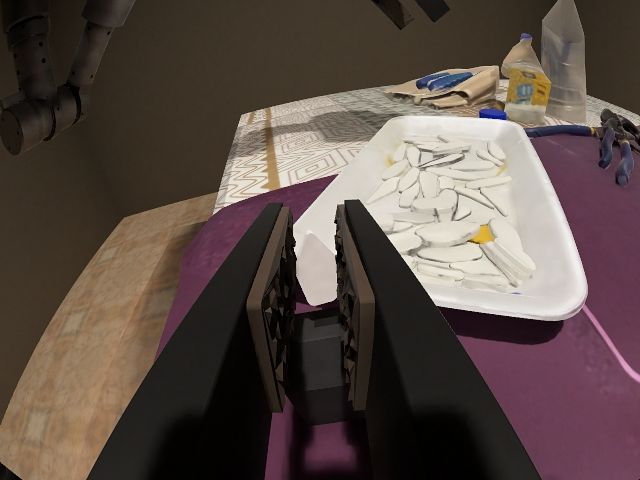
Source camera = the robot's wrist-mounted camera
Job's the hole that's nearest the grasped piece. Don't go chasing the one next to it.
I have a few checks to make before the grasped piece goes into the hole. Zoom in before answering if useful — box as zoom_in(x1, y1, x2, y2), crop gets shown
zoom_in(240, 230, 400, 390)
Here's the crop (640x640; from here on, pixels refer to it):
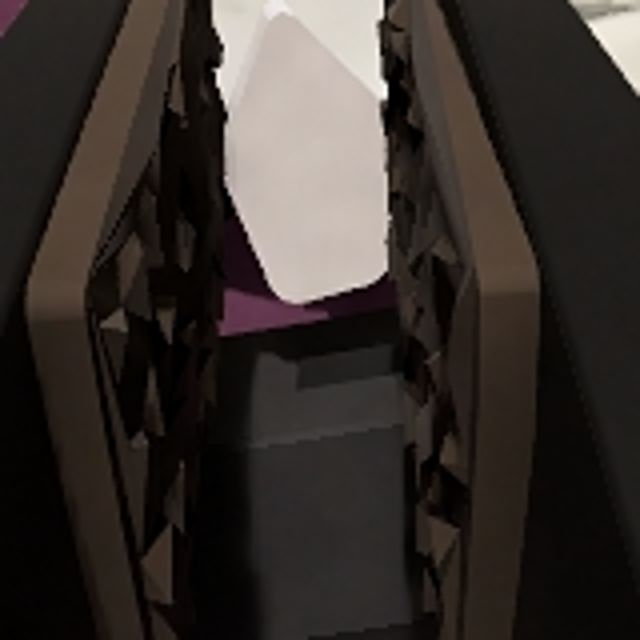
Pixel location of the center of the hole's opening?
(389, 359)
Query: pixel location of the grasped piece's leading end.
(330, 283)
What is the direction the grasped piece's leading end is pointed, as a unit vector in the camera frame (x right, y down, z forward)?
[0.16, 0.95, 0.26]
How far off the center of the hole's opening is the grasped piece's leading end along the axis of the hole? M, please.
0.007 m
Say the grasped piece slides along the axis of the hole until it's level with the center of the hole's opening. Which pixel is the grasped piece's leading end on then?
(347, 367)
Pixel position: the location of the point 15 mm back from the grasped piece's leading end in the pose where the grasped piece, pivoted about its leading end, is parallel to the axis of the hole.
(291, 86)
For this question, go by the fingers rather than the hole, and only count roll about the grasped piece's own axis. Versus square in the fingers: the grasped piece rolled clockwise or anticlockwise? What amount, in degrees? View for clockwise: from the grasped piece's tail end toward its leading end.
Anticlockwise, 9.0°
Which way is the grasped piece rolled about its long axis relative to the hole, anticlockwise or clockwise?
Anticlockwise
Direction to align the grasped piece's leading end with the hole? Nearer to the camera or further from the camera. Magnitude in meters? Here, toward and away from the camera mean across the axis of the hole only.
0.000 m
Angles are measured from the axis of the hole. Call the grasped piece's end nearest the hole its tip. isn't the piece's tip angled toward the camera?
no
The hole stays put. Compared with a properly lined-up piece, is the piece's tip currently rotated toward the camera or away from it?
The tip is rotated 8.6° away from the camera.
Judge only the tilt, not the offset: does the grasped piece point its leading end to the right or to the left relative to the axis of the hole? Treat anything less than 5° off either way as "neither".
neither
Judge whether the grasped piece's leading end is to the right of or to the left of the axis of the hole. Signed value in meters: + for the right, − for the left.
-0.003
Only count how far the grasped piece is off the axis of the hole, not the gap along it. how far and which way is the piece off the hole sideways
3 mm left
